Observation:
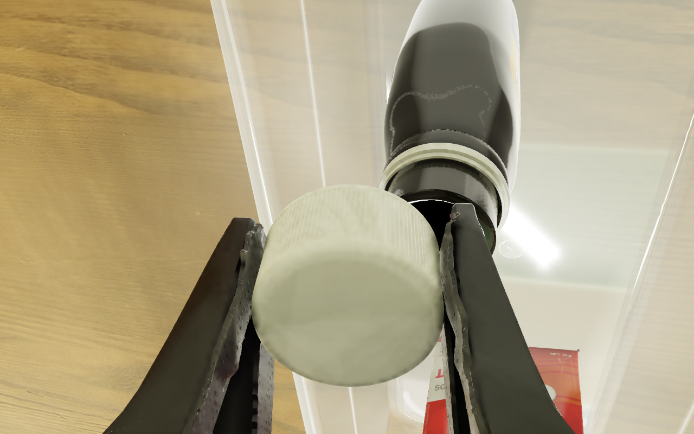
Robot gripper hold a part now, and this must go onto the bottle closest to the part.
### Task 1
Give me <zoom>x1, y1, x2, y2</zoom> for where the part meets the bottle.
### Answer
<zoom>180, 10, 580, 410</zoom>
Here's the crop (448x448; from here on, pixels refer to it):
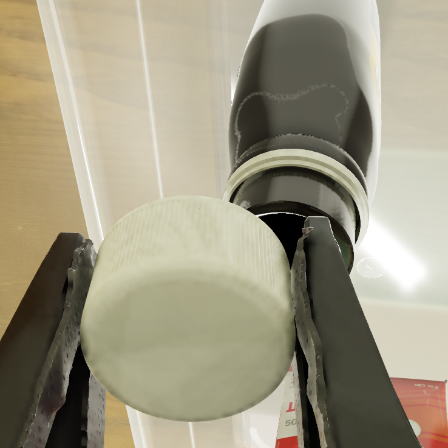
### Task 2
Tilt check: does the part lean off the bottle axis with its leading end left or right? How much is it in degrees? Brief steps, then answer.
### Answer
Leading end at [192, 279]
10 mm back along its center line: [188, 322]
If it were straight, that would be at [176, 326]
The difference has a component of 11.5 px right
At about 7.16 px/mm, that's 11.5 / 7.16 = 1.6 mm
Its tail end leans asin(1.6 / 10) = 9° that way, so its leading end points left
Answer: left, 9 degrees
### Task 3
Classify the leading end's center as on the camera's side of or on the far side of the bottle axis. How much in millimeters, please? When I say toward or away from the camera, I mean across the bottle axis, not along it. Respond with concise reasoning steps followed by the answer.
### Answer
Leading end at [192, 279], bottle at [285, 256]
Gap along the axis ≈ 21.1 mm
Pushed straight on, it lands at [218, 199]
Its miss has a component of 39.1 px towards the camera
Scale that way ≈ 4.33 px/mm
Offset = 39.1 / 4.33 = 9.0 mm
Answer: camera's side, 9.0 mm
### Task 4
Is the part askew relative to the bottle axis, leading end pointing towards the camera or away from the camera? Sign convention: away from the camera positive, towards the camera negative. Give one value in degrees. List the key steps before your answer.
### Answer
If it were straight, the part would be seen about 44° from end-on
It's seen about 37° from end-on
Its tail end leans 44 - 37 = 7° towards the camera, so its leading end points away from the camera
Answer: 7
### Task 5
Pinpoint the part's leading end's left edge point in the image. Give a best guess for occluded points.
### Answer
[95, 264]
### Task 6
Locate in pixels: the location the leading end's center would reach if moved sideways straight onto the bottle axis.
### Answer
[271, 341]
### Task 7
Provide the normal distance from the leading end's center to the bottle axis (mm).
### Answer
16.8 mm
